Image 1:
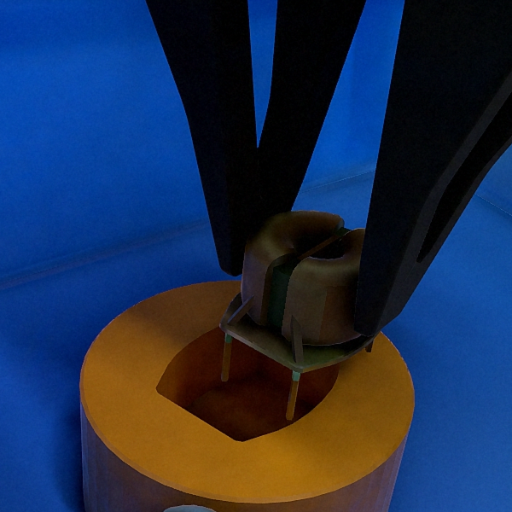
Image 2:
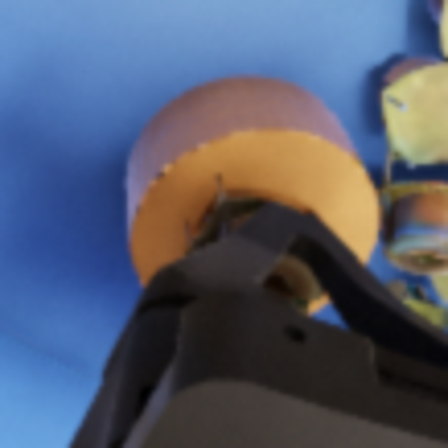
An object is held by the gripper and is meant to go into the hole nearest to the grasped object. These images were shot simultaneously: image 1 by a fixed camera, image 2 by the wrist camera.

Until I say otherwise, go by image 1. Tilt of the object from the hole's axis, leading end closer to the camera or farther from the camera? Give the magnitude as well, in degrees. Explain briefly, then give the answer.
Leading end at (299, 364)
20 mm back along its center line: (313, 282)
If it were straight, that would be at (312, 283)
The difference has a component of 1.0 px farther from the camera
At about 2.95 px/mm, that's 1.0 / 2.95 = 0.3 mm
Its rear end leans asin(0.3 / 20) = 1° that way, so its leading end points closer to the camera
Final answer: Closer, 1 degree
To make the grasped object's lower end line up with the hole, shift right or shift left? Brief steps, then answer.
Leading end at (299, 364), hole at (253, 371)
Gap along the axis ≈ 2.0 mm
Pushed straight in, it lands at (298, 372)
Its miss has a component of 44.4 px right
Scale that way ≈ 4.98 px/mm
Offset = 44.4 / 4.98 = 8.9 mm
Final answer: Left
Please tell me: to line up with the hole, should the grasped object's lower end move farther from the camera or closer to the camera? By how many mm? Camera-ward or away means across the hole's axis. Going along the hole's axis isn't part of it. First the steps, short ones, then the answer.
Image 1: leading end at (299, 364), hole at (253, 371)
Image 2: leading end at (252, 218), hole at (257, 240)
Let g be the gap along the axis, d the offset away from image 1's camera, and s the offset to the right in image 1
s ≈ 8.9 mm
In image 1 it looks 2.3 mm out along the axis: 0.76 g + 0.65 d - 0.02 s = 2.3
In image 2 it looks 0.1 mm across the axis (right is positive): -0.98 d + 0.18 s = 0.1
Solving: g = 1.9 mm, d = 1.5 mm
Final answer: Closer, 1.5 mm
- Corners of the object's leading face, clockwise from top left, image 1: (219, 379), (307, 316), (372, 350), (289, 421)
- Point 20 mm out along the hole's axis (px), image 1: (263, 290)
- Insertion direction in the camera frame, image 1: [-0.16, 0.83, 0.54]
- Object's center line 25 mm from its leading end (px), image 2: (267, 282)
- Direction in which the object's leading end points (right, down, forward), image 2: [-0.16, -0.43, 0.89]
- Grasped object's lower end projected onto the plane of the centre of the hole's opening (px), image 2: (250, 213)
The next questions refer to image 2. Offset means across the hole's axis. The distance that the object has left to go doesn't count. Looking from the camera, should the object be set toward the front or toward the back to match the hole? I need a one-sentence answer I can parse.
It should be set toward the back.
